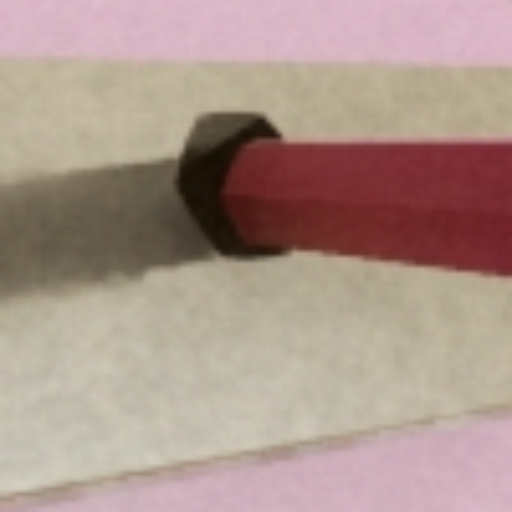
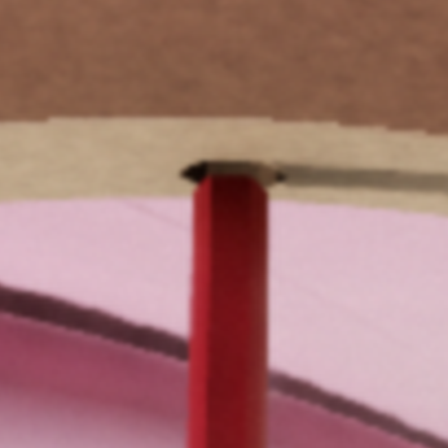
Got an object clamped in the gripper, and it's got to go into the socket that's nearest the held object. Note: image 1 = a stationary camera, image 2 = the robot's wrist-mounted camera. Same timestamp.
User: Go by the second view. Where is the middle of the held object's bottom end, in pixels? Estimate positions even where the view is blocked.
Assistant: (230, 192)
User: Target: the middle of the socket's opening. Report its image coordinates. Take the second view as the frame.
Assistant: (232, 175)
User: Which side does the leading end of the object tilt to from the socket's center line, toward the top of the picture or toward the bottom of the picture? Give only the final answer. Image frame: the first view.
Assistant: up
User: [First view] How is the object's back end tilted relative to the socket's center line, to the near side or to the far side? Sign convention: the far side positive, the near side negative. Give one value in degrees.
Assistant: -7.5
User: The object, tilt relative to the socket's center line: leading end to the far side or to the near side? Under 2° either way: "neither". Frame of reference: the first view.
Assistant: far side
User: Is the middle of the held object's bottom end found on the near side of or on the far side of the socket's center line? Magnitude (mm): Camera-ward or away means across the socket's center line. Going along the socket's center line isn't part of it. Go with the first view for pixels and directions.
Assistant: near side, 0.5 mm
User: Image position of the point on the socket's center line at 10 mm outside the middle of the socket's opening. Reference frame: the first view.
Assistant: (312, 143)
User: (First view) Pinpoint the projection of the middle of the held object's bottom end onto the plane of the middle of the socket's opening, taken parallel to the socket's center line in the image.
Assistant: (249, 202)
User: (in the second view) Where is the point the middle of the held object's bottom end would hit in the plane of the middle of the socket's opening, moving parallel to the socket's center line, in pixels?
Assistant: (231, 171)
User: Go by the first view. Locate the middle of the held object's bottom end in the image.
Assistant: (268, 192)
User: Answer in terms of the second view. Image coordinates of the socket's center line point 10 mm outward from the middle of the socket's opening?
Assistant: (230, 246)
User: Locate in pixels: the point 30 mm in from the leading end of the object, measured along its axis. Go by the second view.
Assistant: (227, 392)
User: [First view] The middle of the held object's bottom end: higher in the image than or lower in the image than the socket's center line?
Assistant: lower
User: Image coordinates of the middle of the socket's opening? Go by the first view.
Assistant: (244, 183)
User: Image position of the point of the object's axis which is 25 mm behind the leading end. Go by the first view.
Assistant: (495, 205)
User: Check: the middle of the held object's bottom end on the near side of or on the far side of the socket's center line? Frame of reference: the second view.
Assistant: near side
